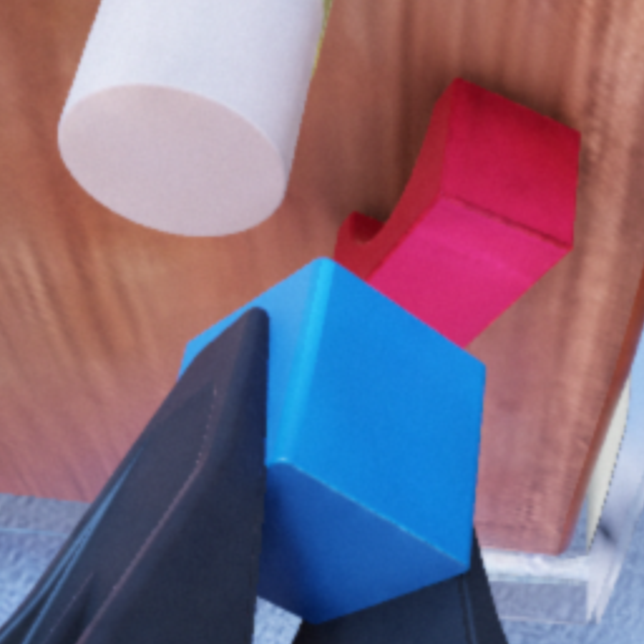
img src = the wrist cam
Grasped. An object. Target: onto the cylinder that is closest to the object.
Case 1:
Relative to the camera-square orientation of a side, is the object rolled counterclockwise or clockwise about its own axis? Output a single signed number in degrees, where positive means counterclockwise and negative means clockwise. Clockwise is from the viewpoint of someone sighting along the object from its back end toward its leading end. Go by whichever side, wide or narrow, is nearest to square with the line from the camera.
-35
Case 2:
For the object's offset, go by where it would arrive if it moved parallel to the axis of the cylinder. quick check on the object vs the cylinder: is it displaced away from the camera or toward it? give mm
away from the camera, 14.8 mm
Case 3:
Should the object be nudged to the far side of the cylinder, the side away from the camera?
No
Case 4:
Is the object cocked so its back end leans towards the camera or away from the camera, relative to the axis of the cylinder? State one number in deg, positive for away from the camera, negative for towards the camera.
-5
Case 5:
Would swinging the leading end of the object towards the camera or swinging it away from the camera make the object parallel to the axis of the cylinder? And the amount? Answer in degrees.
Towards, 5°
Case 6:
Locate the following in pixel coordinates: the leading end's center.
(335, 356)
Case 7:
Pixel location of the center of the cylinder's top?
(172, 166)
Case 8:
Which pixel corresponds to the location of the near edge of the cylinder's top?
(180, 87)
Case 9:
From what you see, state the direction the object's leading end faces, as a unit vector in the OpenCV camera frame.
[0.12, -0.81, 0.57]
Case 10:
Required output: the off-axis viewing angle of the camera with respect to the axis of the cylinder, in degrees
52°
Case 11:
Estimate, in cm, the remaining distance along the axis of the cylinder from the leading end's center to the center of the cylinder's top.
1.24 cm
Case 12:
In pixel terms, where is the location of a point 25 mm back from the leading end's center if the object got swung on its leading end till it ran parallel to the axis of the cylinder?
(304, 529)
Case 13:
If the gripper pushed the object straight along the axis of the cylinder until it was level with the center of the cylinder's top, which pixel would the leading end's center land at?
(349, 279)
